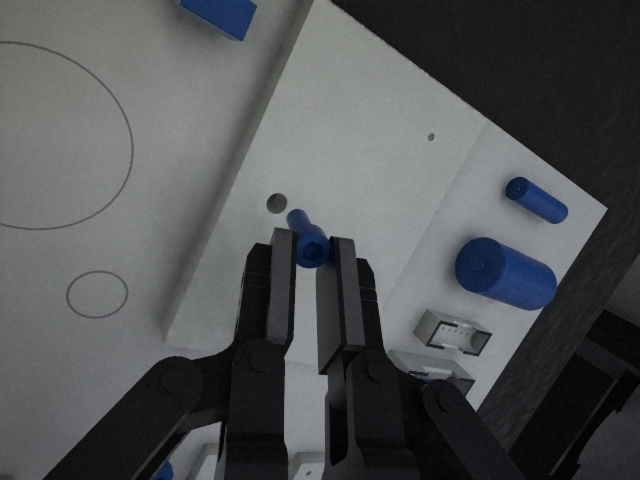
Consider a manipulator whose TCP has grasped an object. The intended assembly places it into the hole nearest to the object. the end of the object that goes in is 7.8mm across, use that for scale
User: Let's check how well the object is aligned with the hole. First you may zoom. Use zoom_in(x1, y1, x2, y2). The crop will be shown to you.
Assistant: zoom_in(240, 130, 380, 270)
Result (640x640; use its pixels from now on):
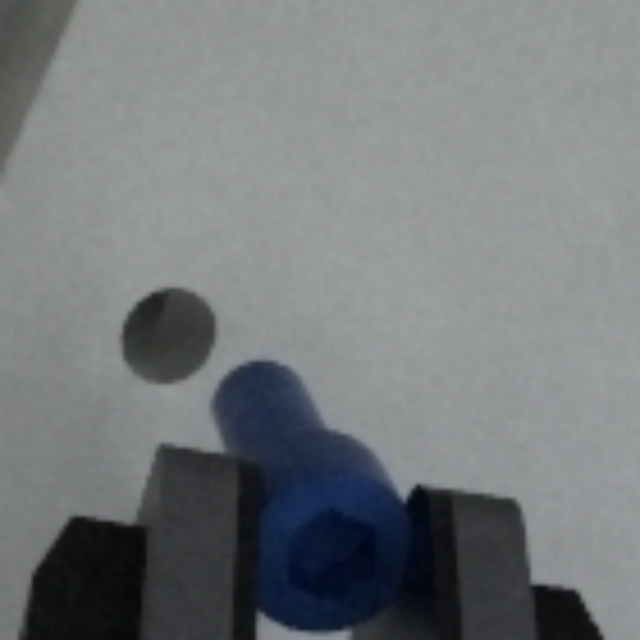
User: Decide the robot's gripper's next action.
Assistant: Swing the object's rear end 12° right, pivoting on its leading end. Shift the object 0.7 mm right and 2.6 mm toward the bottom of the picture. Then guide it straight in.
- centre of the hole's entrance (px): (169, 337)
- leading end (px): (258, 403)
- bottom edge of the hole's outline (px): (171, 382)
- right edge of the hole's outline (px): (215, 329)
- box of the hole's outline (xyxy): [122, 290, 215, 382]
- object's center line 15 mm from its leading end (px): (295, 483)
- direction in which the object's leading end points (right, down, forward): [-0.23, -0.43, 0.87]
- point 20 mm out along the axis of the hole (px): (254, 419)
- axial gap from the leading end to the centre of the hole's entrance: 22.7 mm
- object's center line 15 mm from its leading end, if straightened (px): (337, 477)
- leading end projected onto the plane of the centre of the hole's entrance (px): (161, 311)
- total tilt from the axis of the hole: 12°
